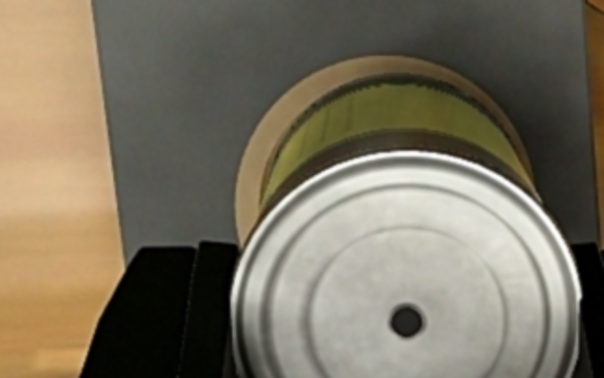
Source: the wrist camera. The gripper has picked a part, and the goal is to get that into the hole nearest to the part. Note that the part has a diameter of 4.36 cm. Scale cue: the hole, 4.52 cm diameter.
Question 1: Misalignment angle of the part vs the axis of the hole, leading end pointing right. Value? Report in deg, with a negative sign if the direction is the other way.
-1
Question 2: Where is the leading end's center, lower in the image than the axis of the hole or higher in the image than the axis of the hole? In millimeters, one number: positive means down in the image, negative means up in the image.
-3
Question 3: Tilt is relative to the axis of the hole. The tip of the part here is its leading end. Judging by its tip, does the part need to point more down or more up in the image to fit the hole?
down
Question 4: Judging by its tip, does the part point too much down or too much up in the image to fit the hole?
up
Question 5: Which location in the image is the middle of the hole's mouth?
(385, 207)
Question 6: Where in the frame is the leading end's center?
(396, 200)
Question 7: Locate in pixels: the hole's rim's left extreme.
(259, 208)
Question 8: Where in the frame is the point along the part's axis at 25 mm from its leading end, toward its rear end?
(400, 241)
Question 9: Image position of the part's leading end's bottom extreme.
(396, 321)
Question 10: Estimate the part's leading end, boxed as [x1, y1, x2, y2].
[268, 72, 524, 321]
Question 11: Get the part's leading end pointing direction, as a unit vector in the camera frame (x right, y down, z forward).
[-0.03, -0.27, 0.96]
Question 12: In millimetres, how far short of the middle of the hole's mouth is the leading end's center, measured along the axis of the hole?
Can't tell exactly from nearly end-on: roughly 0 to 15 mm. A side view would help.
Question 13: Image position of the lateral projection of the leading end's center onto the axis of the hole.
(385, 215)
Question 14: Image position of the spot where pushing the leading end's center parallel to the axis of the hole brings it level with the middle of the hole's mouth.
(396, 192)
